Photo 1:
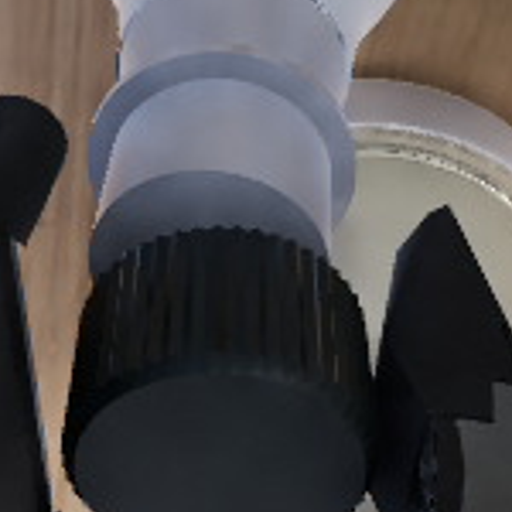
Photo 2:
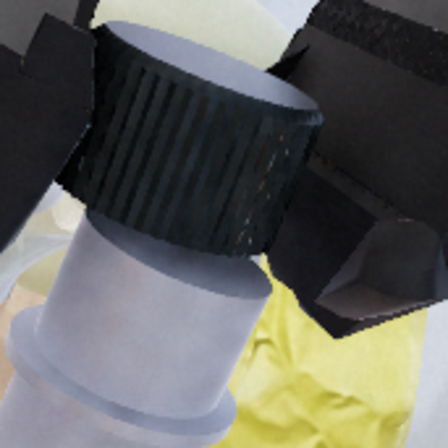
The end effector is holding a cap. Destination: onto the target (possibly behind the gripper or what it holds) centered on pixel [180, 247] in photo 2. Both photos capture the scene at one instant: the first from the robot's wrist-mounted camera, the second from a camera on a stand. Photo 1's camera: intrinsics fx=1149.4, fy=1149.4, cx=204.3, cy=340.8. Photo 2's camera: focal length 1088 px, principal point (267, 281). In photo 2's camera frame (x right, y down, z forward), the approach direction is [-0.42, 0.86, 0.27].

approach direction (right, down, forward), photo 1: [0.08, -0.69, 0.72]
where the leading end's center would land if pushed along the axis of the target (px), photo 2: (152, 221)
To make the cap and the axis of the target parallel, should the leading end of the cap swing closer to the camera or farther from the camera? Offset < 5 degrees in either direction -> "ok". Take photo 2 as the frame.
ok
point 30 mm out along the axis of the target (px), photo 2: (280, 30)
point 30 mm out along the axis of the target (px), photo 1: (181, 487)
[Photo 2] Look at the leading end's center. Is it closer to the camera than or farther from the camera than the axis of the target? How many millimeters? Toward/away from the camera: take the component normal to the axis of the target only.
6 mm farther
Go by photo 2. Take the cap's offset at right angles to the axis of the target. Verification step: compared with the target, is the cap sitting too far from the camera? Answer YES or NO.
YES
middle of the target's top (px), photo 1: (208, 270)
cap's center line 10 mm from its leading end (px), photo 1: (220, 404)
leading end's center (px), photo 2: (160, 202)
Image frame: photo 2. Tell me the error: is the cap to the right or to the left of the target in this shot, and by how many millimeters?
To the left, 5 millimeters
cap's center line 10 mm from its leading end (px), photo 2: (187, 133)
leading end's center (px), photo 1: (222, 338)
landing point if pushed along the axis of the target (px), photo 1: (224, 320)
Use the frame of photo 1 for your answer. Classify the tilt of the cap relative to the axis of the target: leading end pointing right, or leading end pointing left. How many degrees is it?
3.2 degrees left
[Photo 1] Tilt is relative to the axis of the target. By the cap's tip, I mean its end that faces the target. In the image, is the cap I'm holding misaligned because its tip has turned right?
No
